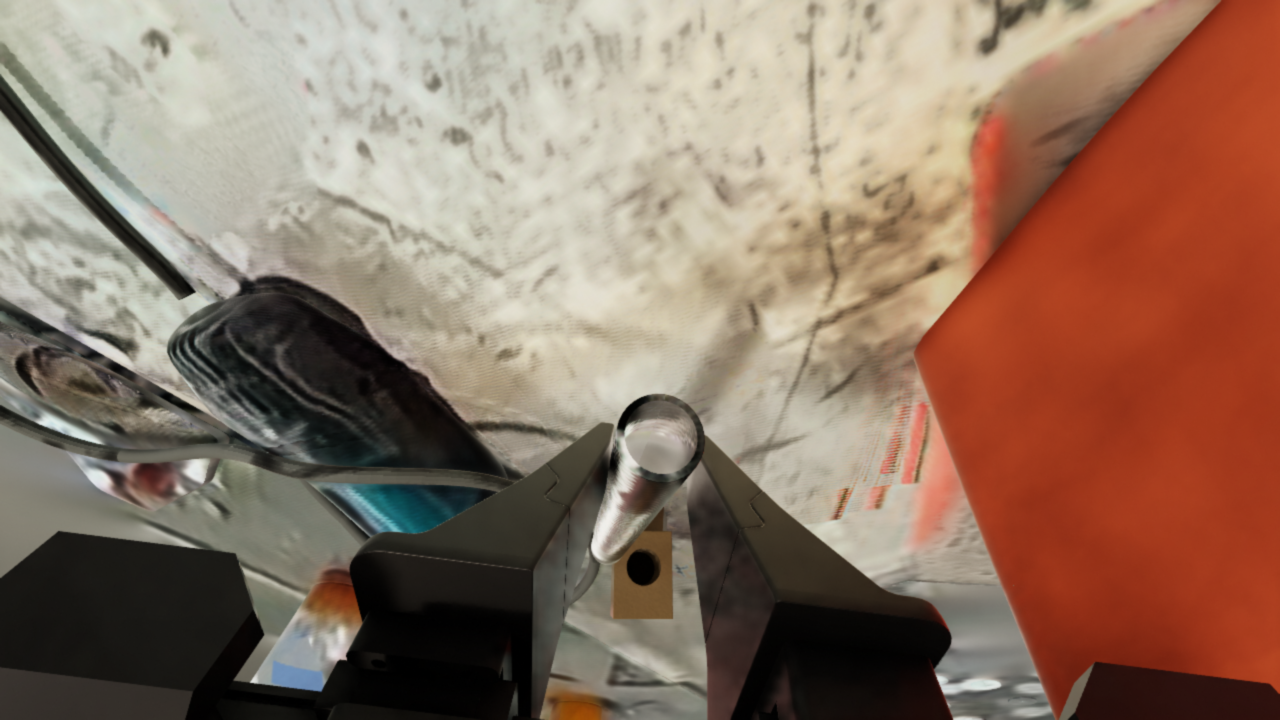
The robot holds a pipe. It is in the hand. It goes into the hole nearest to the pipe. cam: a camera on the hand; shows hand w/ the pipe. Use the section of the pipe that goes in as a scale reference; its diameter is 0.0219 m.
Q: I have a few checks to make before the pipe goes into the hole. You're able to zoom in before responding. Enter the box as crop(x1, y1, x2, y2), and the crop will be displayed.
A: crop(520, 420, 720, 620)
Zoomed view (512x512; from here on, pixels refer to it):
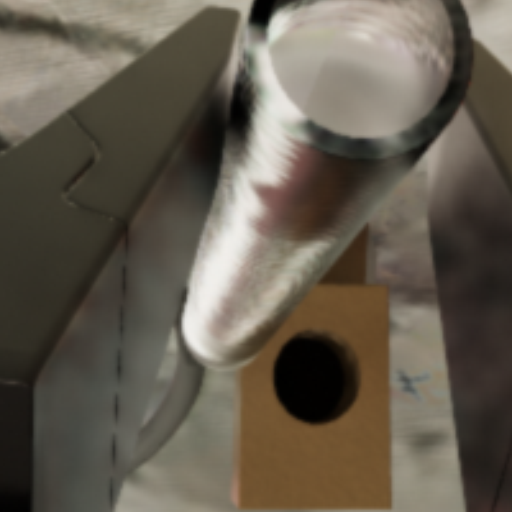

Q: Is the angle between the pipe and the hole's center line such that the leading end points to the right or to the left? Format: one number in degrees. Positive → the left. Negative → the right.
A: 1

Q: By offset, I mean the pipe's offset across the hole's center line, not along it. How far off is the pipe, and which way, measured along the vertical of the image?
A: 11.5 mm toward the top

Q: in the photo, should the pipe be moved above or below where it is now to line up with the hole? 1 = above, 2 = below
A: 2

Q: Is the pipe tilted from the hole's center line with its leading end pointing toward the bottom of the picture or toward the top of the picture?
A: Down

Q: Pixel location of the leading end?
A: (225, 324)

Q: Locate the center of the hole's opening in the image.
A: (317, 375)

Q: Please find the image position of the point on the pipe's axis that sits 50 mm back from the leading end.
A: (237, 300)

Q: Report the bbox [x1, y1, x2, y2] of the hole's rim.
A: [273, 328, 360, 424]

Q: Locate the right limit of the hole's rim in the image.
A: (361, 376)

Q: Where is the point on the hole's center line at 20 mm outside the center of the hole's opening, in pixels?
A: (324, 373)

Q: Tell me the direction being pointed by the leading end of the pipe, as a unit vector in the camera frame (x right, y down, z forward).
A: [-0.10, 0.41, 0.90]

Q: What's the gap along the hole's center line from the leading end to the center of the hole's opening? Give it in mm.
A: Unclear from nearly end-on: about 0 to 33 mm. A look from the side would help.

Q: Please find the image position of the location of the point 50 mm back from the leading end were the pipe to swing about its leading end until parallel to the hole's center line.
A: (232, 309)

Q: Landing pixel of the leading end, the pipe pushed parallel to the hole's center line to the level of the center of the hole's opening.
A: (223, 328)
